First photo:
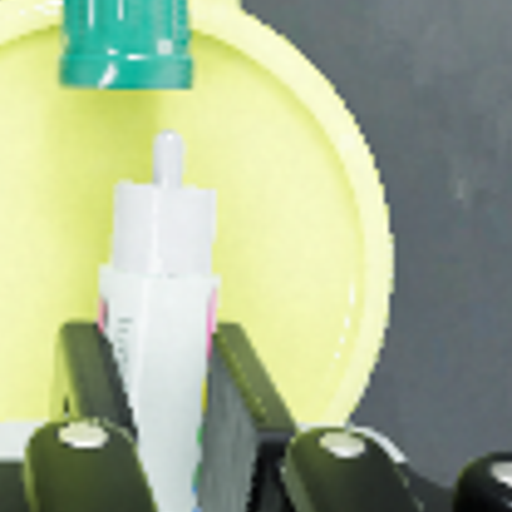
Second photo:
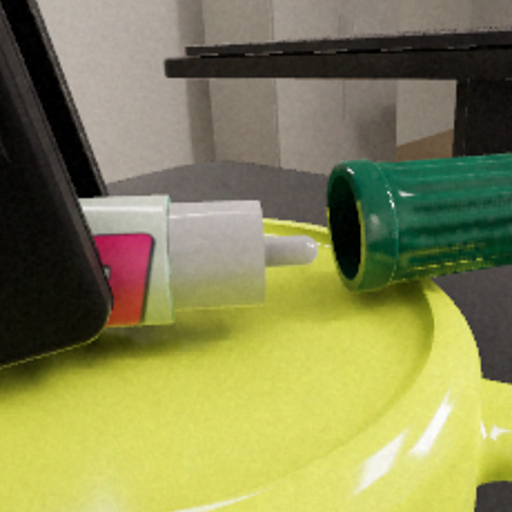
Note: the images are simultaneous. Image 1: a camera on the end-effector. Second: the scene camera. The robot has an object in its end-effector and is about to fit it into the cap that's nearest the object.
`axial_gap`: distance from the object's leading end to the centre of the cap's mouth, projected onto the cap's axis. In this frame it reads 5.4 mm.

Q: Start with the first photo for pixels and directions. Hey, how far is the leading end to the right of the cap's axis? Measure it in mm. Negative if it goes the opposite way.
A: +5.9
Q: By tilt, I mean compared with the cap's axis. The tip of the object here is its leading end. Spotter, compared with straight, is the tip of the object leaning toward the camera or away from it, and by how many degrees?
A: Away from the camera, 3°
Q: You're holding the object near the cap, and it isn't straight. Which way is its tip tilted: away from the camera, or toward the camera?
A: away
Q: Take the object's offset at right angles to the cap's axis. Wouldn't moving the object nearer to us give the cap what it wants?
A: Yes
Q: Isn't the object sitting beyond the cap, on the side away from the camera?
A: Yes
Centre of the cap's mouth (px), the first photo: (125, 88)
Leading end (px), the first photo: (170, 129)
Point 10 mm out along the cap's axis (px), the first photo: (125, 164)
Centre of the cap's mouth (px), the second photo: (343, 227)
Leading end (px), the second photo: (318, 249)
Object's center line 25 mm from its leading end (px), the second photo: (121, 259)
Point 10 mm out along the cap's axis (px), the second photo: (274, 235)
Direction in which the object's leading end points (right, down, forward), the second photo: [0.99, -0.05, 0.10]
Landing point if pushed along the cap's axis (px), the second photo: (358, 245)
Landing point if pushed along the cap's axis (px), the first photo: (170, 88)
